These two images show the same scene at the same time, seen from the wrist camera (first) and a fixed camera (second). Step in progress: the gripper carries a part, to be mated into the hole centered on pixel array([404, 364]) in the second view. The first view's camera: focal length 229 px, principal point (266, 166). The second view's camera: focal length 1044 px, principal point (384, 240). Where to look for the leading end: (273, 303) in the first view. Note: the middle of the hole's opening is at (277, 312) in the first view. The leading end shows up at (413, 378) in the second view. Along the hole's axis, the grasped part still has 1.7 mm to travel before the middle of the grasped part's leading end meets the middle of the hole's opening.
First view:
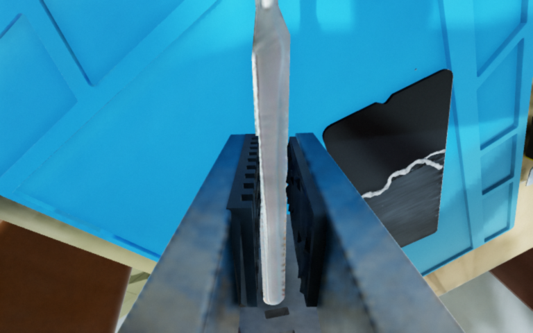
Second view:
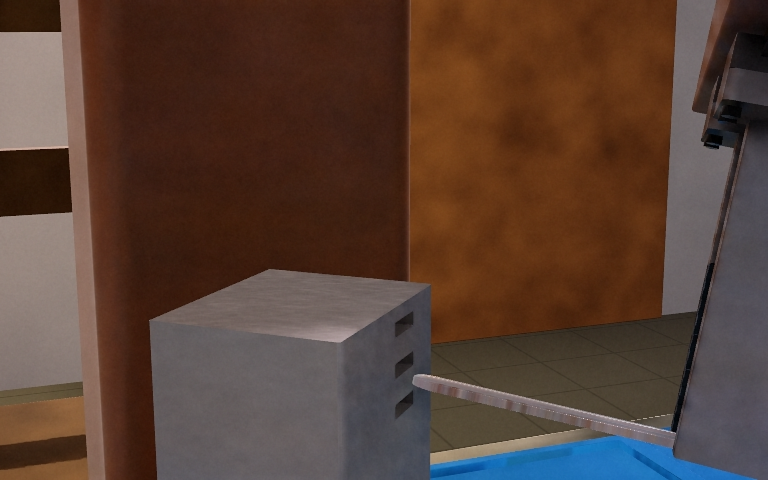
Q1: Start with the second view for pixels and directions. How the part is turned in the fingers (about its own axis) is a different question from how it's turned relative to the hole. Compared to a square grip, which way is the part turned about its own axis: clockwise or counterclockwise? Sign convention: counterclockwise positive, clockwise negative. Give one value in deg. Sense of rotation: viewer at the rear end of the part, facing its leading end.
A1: +2

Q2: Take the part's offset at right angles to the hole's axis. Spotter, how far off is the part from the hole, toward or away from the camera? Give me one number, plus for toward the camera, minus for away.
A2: -2.3 mm

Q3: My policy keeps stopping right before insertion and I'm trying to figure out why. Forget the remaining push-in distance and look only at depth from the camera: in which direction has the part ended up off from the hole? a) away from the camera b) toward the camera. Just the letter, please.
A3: a

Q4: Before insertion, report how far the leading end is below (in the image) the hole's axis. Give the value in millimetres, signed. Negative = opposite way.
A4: +2.9

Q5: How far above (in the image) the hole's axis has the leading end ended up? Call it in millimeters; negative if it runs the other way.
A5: -2.9

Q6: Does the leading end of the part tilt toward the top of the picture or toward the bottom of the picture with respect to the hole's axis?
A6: Up

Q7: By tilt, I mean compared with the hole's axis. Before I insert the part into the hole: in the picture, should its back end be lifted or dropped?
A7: Lifted

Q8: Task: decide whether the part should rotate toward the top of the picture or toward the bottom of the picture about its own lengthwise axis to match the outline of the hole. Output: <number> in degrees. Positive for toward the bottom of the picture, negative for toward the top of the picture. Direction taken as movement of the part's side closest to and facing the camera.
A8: +11

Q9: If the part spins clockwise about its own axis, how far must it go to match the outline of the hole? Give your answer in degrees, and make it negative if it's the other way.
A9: -11

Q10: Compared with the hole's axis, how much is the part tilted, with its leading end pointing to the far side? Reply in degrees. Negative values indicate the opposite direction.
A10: -9

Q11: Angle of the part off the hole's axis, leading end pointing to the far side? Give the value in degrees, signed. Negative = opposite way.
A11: -9
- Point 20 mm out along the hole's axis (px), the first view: (284, 289)
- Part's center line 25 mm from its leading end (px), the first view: (272, 265)
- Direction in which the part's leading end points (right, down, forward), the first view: [0.02, 0.90, 0.44]
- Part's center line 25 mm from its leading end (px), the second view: (519, 403)
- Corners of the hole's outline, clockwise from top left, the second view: (395, 364), (413, 350), (413, 364), (395, 379)
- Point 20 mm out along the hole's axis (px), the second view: (487, 375)
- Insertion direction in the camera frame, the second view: [-0.92, -0.07, 0.38]
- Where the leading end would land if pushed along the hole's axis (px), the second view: (406, 377)
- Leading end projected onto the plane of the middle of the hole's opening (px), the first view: (272, 305)
